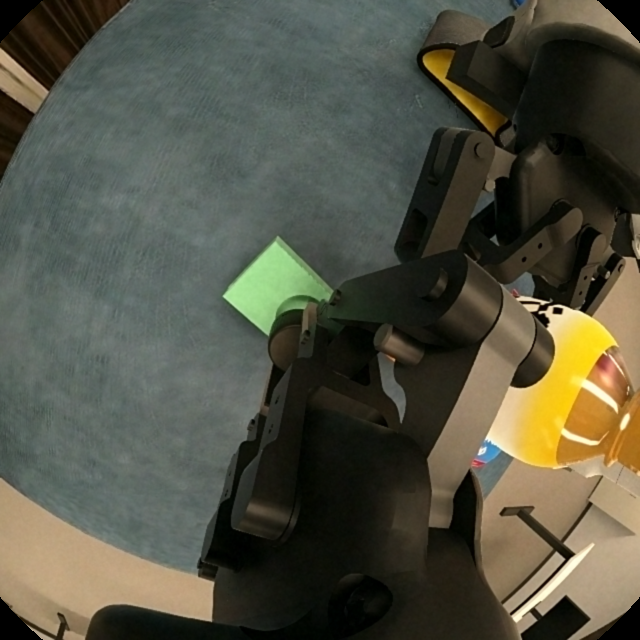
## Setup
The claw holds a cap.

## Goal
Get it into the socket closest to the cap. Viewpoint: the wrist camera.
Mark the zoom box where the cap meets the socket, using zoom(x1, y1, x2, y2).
zoom(250, 250, 370, 370)
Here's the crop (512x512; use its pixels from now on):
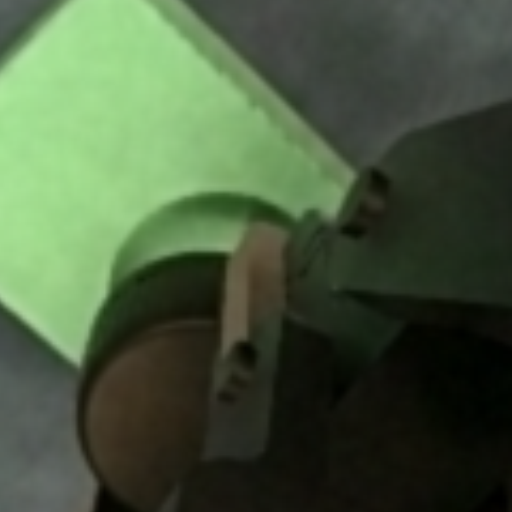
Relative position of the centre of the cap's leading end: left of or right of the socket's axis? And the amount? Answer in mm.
Left, 2.0 mm
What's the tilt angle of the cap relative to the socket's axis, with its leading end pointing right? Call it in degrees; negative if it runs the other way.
1.0
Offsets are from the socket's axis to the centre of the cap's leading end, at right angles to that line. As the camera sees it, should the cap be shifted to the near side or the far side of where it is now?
the far side
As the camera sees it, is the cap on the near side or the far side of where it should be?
the near side
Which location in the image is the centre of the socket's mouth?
(219, 297)
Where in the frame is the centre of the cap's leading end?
(205, 358)
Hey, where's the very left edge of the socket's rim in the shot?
(107, 298)
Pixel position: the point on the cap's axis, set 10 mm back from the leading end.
(204, 400)
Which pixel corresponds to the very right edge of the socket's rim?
(331, 295)
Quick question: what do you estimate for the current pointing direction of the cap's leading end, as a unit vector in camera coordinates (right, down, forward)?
[-0.05, -0.43, 0.90]
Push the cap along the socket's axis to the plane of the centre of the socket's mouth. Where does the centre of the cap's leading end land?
(205, 286)
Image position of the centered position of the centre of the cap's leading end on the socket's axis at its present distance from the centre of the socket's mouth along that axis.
(221, 370)
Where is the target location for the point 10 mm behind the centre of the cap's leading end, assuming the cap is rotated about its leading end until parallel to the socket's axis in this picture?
(205, 400)
